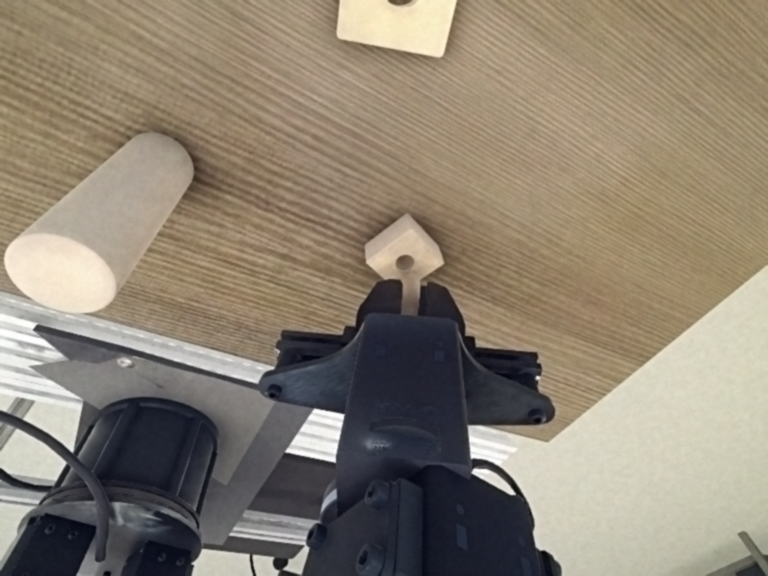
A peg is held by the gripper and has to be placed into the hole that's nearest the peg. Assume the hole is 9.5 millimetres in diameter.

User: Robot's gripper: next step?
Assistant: Swing the peg's rear end 8° right and 8° away from the camera, pivoting on its leading end. Move the peg 2 mm left and 8 mm toward the camera. Then push it straight in.

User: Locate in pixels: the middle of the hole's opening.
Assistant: [405, 263]

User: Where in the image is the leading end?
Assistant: [411, 276]

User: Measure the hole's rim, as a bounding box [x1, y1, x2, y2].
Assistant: [395, 255, 414, 270]

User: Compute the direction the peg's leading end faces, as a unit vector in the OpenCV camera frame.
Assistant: [0.09, -0.52, 0.85]

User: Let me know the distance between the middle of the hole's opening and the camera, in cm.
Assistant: 22.2 cm

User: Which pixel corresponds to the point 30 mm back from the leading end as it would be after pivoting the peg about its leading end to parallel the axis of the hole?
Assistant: [420, 313]

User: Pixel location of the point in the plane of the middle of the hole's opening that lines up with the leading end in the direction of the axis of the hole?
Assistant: [411, 274]

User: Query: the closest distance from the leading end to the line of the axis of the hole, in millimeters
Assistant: 8 mm

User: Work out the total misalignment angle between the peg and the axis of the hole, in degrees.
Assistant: 11°
